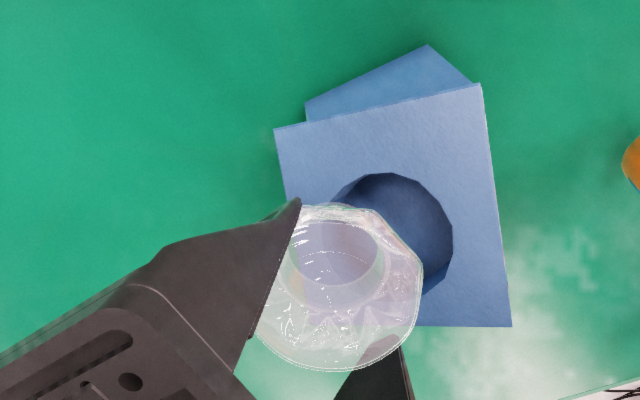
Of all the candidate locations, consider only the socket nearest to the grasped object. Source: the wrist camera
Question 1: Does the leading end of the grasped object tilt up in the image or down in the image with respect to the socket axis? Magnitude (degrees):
up, 10°
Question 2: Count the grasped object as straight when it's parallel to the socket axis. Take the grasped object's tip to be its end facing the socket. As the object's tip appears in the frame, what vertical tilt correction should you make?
Tip tilted down
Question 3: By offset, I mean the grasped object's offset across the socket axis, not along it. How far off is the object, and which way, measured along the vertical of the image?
3.1 mm toward the bottom
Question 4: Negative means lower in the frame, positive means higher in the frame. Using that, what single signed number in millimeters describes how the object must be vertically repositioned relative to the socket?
+3.1 mm
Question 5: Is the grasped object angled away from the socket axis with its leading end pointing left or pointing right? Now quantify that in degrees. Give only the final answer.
left, 20°
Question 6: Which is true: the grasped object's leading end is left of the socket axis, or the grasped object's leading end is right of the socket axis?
left
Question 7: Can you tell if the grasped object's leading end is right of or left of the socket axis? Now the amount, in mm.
left, 20.4 mm
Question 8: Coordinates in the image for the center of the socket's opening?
(383, 239)
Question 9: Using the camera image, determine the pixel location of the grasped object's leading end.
(332, 246)
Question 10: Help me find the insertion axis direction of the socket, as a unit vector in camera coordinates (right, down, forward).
[0.39, -0.17, 0.90]
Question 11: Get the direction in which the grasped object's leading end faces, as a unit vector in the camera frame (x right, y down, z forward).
[0.05, -0.35, 0.94]
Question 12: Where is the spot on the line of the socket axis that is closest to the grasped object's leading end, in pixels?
(378, 245)
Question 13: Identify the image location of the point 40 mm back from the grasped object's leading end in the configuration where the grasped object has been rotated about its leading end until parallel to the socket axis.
(290, 278)
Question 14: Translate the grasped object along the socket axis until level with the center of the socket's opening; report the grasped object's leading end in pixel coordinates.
(339, 241)
